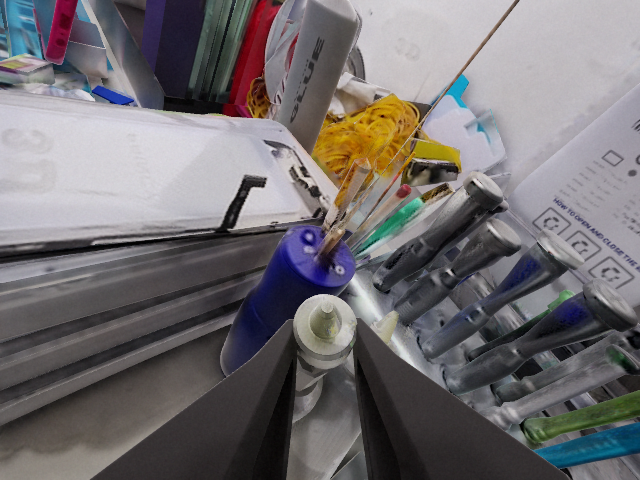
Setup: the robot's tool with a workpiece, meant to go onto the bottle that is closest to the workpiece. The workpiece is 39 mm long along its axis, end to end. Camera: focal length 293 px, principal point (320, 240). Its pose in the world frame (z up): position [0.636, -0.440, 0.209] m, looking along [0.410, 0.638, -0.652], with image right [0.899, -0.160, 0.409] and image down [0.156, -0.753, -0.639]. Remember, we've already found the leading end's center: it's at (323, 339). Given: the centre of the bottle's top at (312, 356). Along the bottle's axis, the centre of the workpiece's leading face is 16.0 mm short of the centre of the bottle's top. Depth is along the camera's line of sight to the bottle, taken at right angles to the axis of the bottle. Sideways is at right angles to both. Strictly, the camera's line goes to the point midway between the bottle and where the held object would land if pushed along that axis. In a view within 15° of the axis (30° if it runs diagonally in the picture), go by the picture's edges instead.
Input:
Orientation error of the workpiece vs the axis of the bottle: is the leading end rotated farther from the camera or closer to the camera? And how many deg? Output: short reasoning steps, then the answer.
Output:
Leading end at (323, 339)
30 mm back along its center line: (324, 315)
If it were straight, that would be at (361, 301)
The difference has a component of 29.3 px closer to the camera
At about 2.32 px/mm, that's 29.3 / 2.32 = 12.6 mm
Its back end leans asin(12.6 / 30) = 25° that way, so its leading end points farther from the camera
=> farther, 25°
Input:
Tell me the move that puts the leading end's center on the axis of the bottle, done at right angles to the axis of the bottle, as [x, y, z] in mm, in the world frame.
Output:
[2.0, -0.7, 0.0]
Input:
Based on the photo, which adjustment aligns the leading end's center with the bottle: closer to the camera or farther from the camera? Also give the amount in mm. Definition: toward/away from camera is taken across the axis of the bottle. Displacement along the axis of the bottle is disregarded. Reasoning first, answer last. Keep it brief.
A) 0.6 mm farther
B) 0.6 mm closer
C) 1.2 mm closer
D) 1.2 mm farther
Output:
Leading end at (323, 339), bottle at (312, 356)
Gap along the axis ≈ 16.0 mm
Pushed straight on, it lands at (308, 354)
Its miss has a component of 2.4 px closer to the camera
Scale that way ≈ 2.03 px/mm
Offset = 2.4 / 2.03 = 1.2 mm
=> D
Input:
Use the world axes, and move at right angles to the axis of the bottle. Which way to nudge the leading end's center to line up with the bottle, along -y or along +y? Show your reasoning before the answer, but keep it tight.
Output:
Move down in the image ≈ 1.8 mm, along [0.62, -0.79, 0.00]
Move farther from the camera ≈ 1.2 mm, along [0.79, 0.62, 0.00]
y: 1.8 × -0.79 + 1.2 × 0.62 = -0.7 mm
=> -y
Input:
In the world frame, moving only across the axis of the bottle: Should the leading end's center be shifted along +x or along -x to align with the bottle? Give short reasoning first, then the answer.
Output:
Move down in the image ≈ 1.8 mm, along [0.62, -0.79, 0.00]
Move farther from the camera ≈ 1.2 mm, along [0.79, 0.62, 0.00]
x: 1.8 × 0.62 + 1.2 × 0.79 = 2.1 mm
=> +x
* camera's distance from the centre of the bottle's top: 13.8 cm
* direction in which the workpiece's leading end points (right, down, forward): [0.00, 0.54, 0.84]
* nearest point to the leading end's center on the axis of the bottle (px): (328, 341)
